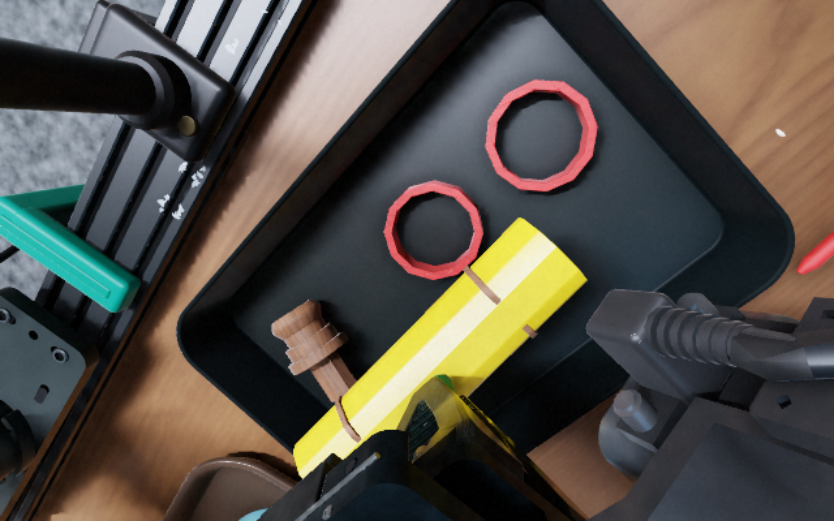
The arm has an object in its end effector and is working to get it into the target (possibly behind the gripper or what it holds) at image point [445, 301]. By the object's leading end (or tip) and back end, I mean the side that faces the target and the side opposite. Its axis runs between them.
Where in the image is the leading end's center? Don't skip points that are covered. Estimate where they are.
(434, 363)
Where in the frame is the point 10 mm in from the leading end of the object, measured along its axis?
(437, 373)
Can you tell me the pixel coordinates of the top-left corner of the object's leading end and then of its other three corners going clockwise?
(516, 214), (582, 280), (362, 494), (292, 443)
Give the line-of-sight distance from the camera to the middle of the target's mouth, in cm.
22.1 cm
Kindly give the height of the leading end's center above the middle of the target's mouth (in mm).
19
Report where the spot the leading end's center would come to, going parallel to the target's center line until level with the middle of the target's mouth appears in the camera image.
(438, 344)
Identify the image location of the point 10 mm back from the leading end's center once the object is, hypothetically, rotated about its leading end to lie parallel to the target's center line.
(432, 374)
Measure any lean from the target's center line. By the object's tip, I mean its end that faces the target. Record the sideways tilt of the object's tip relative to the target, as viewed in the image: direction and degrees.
Left, 12°
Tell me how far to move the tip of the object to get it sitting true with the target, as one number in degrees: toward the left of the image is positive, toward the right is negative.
-12°
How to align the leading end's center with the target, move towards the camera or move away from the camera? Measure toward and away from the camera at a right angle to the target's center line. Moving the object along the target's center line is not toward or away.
Towards
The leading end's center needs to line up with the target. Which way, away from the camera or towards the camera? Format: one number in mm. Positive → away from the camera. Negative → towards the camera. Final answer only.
-24
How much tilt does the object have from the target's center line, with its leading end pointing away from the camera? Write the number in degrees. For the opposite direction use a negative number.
5
